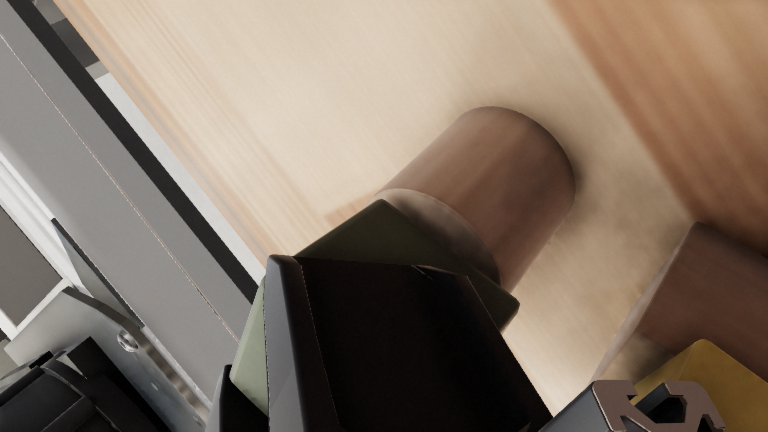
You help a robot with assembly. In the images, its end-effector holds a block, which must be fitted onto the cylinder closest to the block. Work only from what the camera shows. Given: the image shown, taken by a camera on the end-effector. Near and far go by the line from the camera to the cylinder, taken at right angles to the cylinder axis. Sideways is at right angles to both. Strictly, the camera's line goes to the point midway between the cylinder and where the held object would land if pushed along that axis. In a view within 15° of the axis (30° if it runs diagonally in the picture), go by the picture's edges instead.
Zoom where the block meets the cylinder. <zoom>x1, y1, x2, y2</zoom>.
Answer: <zoom>350, 132, 650, 432</zoom>
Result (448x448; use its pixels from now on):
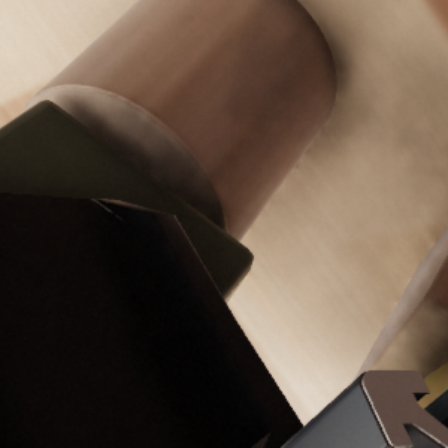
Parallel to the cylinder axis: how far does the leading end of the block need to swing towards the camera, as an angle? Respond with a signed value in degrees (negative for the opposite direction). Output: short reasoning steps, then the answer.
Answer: If it were straight, the block would be seen about 57° from end-on
It's seen about 44° from end-on
Its rear end leans 57 - 44 = 13° closer to the camera, so its leading end points farther from the camera
Answer: +13
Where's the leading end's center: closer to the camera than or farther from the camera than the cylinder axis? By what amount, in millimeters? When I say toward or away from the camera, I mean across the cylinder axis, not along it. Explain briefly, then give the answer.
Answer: Leading end at (102, 253), cylinder at (114, 194)
Gap along the axis ≈ 5.4 mm
Pushed straight on, it lands at (128, 223)
Its miss has a component of 12.7 px farther from the camera
Scale that way ≈ 5.19 px/mm
Offset = 12.7 / 5.19 = 2.4 mm
Answer: 2.4 mm farther
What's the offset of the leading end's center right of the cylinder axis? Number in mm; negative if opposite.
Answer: +3.5
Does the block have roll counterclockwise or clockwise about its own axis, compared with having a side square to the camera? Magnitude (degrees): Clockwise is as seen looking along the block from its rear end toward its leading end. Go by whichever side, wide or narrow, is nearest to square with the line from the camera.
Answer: 11 degrees counterclockwise
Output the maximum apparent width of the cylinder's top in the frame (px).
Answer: 256
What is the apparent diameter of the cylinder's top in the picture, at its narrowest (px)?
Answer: 151
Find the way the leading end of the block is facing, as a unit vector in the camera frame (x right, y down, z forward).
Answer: [0.54, -0.40, 0.74]
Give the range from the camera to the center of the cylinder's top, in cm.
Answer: 11.6 cm
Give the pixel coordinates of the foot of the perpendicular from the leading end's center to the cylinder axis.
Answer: (87, 223)
